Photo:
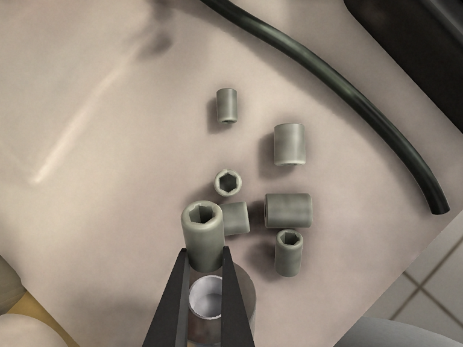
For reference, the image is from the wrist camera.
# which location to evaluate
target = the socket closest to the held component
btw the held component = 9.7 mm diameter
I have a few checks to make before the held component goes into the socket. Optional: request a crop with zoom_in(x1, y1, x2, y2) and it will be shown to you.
zoom_in(120, 157, 310, 347)
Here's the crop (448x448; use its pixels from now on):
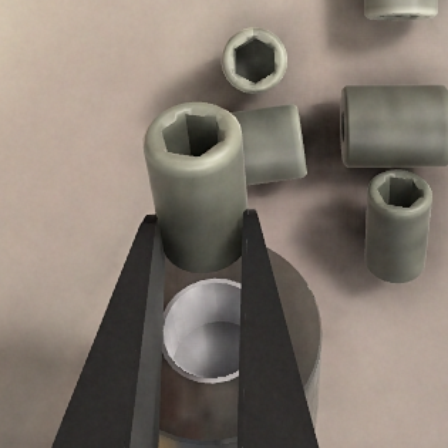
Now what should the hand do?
Tilt the held component's back end 5° toward the camera, pivoting on its leading end. Move the held component 2.3 mm toward the camera. Then slide it straight in.
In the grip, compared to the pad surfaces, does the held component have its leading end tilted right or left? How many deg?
Right, 1°
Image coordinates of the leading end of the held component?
[206, 240]
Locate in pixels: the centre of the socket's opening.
[213, 328]
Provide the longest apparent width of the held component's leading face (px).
89 px
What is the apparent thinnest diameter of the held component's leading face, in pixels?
70 px
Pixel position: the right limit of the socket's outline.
[263, 319]
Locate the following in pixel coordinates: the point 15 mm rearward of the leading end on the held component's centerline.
[193, 143]
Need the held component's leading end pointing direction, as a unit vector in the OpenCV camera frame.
[0.04, 0.80, 0.60]
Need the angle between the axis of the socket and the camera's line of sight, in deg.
28°
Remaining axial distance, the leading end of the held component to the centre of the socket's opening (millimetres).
15.4 mm
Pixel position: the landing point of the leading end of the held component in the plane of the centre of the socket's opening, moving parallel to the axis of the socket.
[215, 310]
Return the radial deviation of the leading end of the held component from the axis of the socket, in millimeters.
2.3 mm
